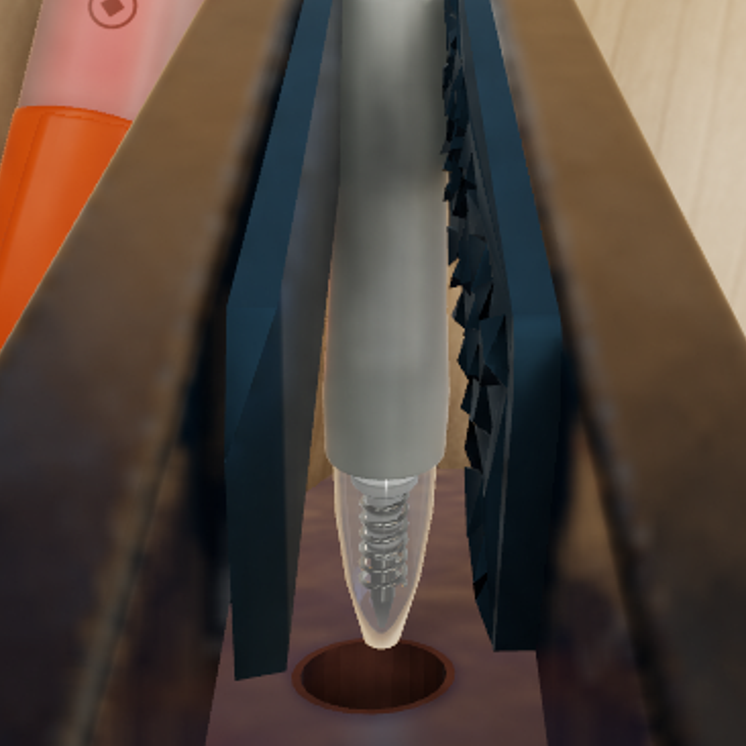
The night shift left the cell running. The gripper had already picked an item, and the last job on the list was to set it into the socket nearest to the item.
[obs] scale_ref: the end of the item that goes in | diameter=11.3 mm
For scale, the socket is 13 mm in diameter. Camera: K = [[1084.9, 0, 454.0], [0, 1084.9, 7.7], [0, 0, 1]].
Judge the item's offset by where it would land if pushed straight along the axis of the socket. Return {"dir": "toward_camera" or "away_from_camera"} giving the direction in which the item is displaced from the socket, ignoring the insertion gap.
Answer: {"dir": "away_from_camera"}
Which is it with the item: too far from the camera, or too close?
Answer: Too far from the camera, 2.1 mm.
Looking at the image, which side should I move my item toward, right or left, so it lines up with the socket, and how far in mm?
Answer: Left, 0.7 mm
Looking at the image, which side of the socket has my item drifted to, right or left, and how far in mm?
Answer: Right, 0.7 mm
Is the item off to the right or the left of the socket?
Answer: It's off to the right.
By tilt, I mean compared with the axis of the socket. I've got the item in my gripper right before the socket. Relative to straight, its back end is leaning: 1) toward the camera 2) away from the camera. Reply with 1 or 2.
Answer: 1
